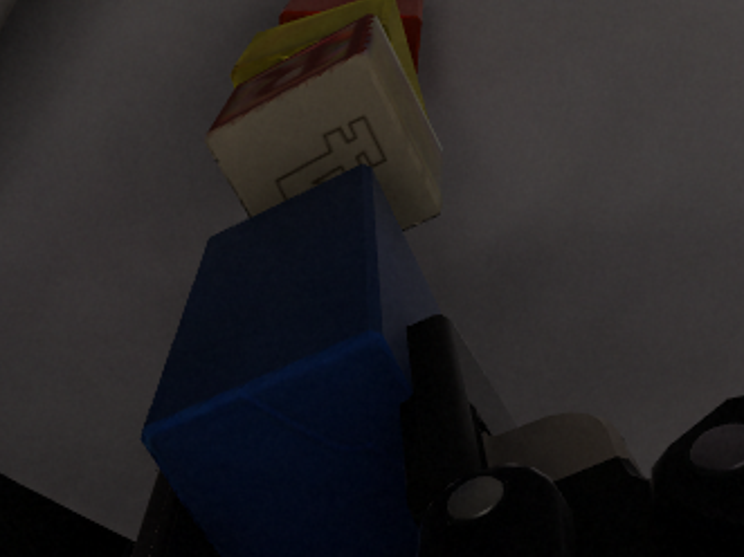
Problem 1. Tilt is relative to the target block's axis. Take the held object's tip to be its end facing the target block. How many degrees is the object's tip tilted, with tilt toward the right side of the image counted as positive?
-3.8°
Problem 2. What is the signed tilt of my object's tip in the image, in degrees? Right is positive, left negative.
-3.8°
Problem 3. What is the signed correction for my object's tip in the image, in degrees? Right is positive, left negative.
3.8°
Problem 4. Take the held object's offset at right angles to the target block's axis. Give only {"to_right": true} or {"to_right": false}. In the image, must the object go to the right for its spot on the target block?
{"to_right": false}
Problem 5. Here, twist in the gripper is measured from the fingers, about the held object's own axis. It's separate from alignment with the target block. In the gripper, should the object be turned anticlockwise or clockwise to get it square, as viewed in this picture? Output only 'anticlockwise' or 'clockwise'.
anticlockwise
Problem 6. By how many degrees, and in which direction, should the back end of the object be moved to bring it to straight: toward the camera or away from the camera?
4.4°, away from the camera
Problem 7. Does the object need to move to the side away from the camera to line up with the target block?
No
